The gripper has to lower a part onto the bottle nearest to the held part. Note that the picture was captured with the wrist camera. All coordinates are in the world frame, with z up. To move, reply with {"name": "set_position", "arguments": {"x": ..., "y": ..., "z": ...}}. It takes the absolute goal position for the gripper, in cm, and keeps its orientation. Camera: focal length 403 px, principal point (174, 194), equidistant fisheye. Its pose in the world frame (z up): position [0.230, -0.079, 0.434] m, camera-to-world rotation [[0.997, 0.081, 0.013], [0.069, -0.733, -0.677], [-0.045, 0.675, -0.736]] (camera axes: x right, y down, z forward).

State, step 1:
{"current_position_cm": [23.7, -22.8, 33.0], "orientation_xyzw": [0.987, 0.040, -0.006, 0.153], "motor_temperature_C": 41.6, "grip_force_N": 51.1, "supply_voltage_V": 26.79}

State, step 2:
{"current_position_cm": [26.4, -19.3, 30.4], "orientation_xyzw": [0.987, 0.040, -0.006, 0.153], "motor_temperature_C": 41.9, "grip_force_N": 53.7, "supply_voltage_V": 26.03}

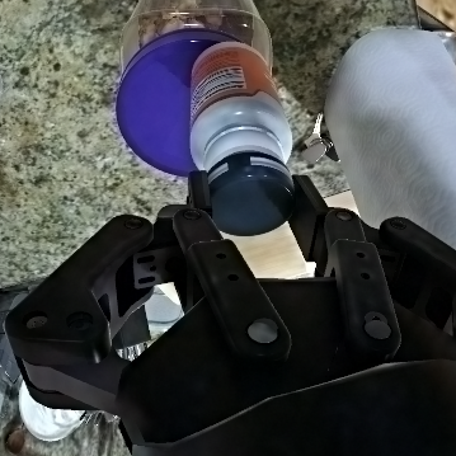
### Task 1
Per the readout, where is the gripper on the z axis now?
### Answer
30.4
